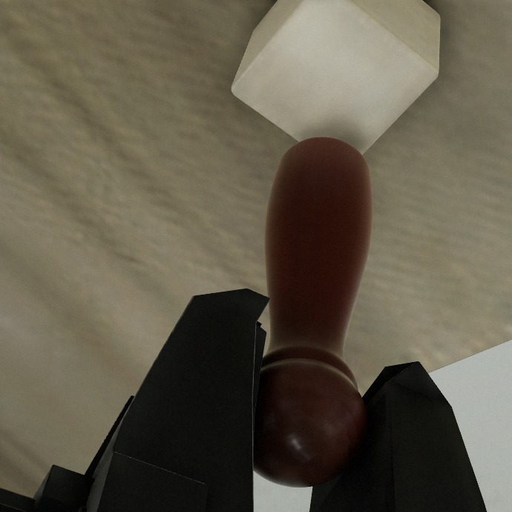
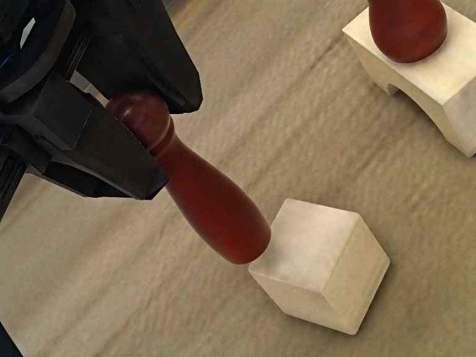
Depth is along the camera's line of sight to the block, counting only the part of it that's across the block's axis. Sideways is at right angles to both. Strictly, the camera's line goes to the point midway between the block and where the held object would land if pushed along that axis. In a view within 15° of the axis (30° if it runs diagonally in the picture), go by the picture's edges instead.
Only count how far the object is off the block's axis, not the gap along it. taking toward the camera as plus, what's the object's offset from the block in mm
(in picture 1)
-14.5 mm
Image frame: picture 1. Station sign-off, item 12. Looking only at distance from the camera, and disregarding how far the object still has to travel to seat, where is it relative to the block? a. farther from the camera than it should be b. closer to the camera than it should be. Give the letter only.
a
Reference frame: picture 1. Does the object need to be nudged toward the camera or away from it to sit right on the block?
Toward it
